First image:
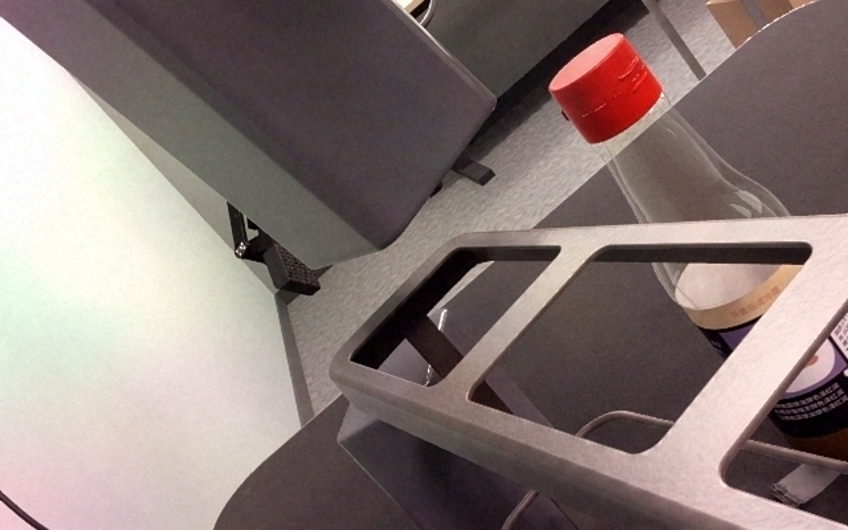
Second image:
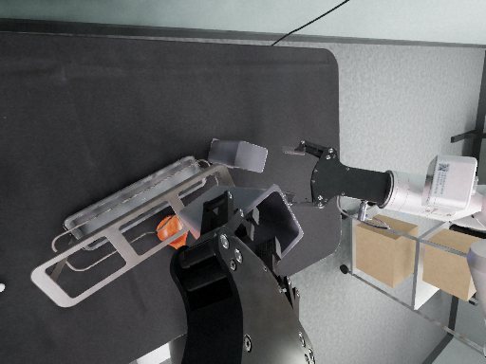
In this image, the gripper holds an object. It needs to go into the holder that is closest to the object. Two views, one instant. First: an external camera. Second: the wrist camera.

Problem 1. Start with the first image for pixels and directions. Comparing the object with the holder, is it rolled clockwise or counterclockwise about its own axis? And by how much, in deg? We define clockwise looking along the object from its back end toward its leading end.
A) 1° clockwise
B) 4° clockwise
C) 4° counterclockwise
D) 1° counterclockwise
C
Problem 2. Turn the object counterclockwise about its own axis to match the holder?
no
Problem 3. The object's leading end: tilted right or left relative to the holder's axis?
right
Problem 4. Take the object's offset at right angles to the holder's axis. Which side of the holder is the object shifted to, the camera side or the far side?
The camera side, 11 mm.
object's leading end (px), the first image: (399, 191)
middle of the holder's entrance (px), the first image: (446, 308)
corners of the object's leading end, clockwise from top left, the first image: (404, 148), (507, 93), (392, 250), (308, 273)
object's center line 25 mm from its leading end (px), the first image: (316, 119)
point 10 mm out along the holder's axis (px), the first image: (421, 280)
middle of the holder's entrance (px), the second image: (205, 195)
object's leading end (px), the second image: (207, 211)
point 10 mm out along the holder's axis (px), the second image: (208, 197)
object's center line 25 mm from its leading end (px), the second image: (215, 215)
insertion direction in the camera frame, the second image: [-0.47, -0.16, 0.87]
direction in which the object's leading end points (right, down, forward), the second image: [-0.47, -0.03, 0.88]
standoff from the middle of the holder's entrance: 33 mm
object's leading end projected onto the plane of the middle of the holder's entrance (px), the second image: (199, 204)
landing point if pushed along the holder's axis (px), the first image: (486, 293)
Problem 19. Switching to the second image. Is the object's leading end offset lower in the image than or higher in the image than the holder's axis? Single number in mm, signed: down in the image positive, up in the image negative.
11
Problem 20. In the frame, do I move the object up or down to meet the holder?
up
